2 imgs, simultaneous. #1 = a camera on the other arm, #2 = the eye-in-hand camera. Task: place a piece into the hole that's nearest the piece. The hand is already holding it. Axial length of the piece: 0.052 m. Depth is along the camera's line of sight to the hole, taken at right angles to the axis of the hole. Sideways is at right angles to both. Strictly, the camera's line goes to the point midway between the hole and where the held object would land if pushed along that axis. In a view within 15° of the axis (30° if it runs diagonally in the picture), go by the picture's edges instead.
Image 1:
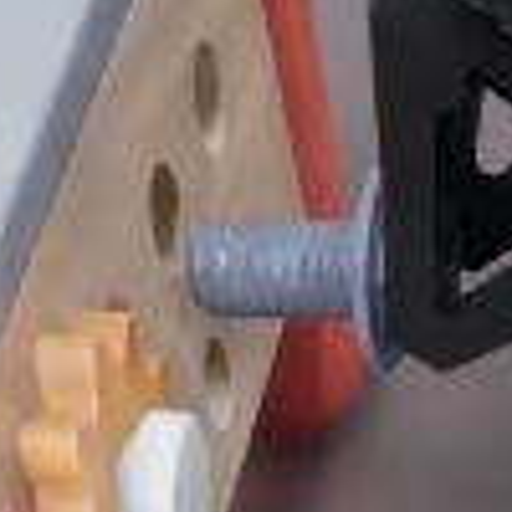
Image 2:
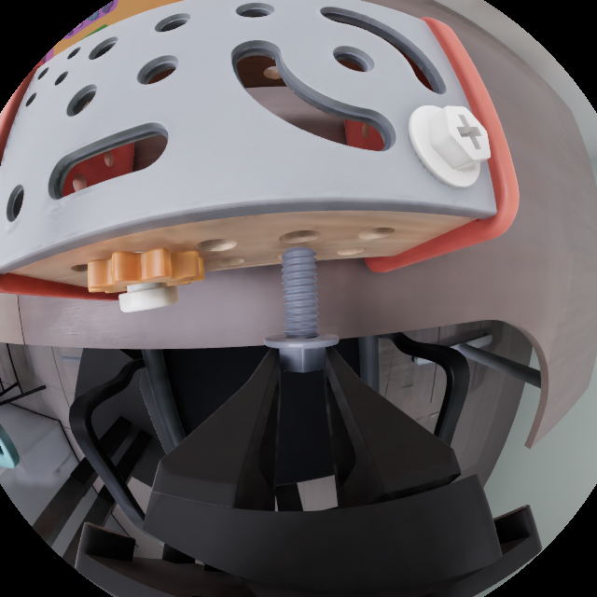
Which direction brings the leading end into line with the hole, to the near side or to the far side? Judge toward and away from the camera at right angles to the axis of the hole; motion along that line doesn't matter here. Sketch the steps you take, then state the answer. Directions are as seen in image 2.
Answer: Image 2: leading end at (299, 250), hole at (299, 237)
Image 1: leading end at (200, 267), hole at (168, 220)
Let g be the gap along the axis, d the offset away from image 2's camera, and s the offset to the right in image 2
s ≈ -0.7 mm
In image 2 it looks 6.0 mm out along the axis: 0.96 g + 0.29 d = 6.0
In image 1 it looks 7.8 mm across the axis (down is positive): 0.75 d - 0.66 s = 7.8
Solving: g = 3.3 mm, d = 9.8 mm
Answer: near side
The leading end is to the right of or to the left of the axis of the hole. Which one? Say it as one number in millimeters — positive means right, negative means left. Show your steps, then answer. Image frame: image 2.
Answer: Leading end at (299, 250), hole at (299, 237)
Gap along the axis ≈ 3.3 mm
Pushed straight in, it lands at (298, 243)
Its miss has a component of 1.7 px left
Scale that way ≈ 2.31 px/mm
Offset = 1.7 / 2.31 = 0.7 mm
Answer: -0.7
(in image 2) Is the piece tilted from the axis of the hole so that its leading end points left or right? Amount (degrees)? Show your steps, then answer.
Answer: Leading end at (299, 250)
50 mm back along its center line: (303, 362)
If it were straight, that would be at (312, 361)
The difference has a component of 9.5 px left
At about 2.25 px/mm, that's 9.5 / 2.25 = 4.2 mm
Its tail end leans asin(4.2 / 50) = 5° that way, so its leading end points right
Answer: right, 5°
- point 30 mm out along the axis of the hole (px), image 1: (313, 208)
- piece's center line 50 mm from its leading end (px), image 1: (436, 268)
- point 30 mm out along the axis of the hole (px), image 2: (308, 309)
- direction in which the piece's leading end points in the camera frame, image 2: [-0.03, -1.00, 0.05]
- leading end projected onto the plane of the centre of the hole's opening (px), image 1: (184, 268)
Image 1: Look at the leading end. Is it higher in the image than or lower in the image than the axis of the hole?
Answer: lower
